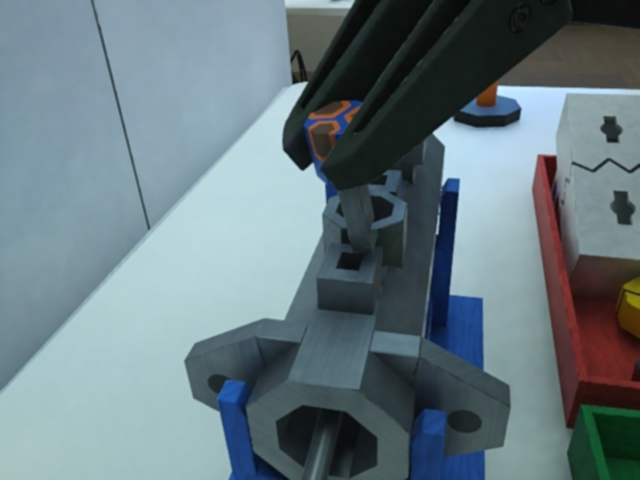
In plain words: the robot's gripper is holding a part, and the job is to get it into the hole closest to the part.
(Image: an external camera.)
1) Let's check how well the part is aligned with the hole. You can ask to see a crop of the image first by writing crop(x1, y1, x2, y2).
crop(300, 170, 450, 320)
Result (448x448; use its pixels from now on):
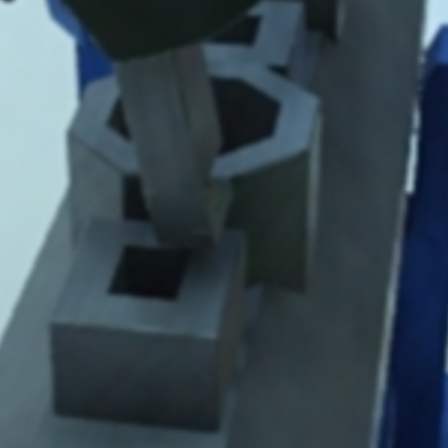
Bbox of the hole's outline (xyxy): [105, 244, 192, 301]
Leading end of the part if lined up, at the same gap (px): (149, 257)
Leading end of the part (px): (195, 221)
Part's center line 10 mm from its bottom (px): (177, 142)
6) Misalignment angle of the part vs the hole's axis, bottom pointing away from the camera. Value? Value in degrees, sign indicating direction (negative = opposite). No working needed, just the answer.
8
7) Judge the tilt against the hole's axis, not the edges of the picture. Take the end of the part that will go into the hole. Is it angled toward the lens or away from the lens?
Away from the lens
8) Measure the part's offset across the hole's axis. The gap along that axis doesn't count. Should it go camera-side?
Yes.
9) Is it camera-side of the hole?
No.
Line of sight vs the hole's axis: 56°
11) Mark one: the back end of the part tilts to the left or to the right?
left
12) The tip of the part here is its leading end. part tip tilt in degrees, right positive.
9
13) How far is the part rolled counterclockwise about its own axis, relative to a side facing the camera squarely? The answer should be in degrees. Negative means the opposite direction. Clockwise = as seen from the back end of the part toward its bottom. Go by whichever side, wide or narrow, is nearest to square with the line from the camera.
-22
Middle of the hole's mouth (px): (149, 272)
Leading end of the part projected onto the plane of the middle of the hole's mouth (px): (195, 235)
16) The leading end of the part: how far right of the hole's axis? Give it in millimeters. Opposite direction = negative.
4.5
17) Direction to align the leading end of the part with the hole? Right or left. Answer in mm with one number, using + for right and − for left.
-4.5
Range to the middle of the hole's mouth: 16.0 cm
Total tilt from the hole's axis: 12°
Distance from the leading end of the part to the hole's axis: 7.8 mm
